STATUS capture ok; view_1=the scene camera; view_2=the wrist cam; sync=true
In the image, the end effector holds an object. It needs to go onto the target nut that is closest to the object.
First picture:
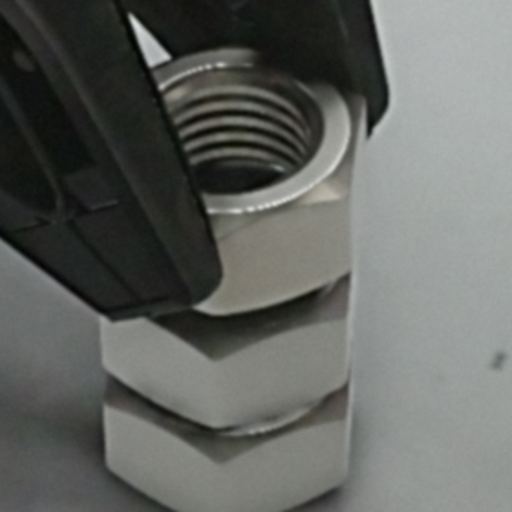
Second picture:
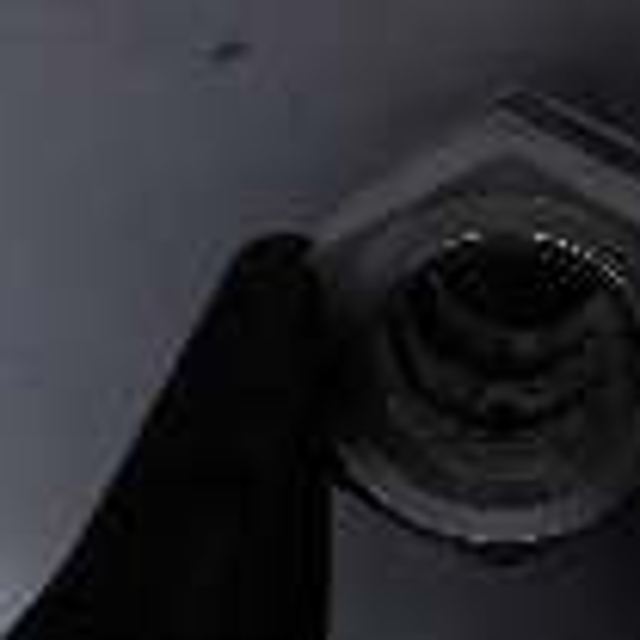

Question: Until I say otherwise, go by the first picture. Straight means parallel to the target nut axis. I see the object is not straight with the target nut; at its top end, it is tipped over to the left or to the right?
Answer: It is tipped to the left.
